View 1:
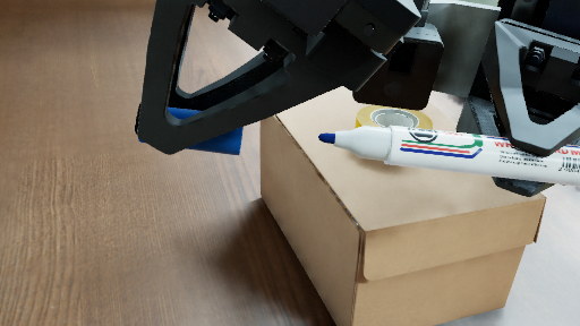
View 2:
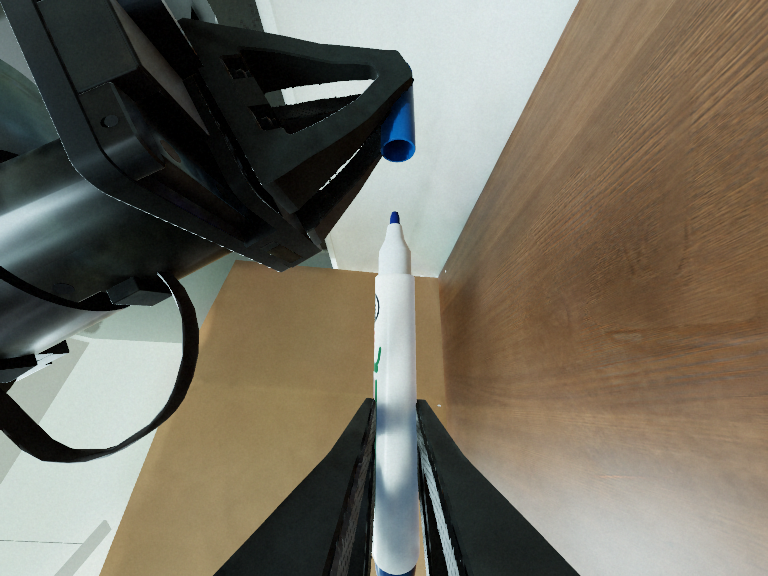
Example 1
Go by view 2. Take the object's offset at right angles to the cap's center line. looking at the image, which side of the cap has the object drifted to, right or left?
left
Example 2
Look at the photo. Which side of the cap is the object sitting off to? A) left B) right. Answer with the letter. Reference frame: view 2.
A
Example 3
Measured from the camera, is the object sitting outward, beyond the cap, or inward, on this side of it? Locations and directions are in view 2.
Inward
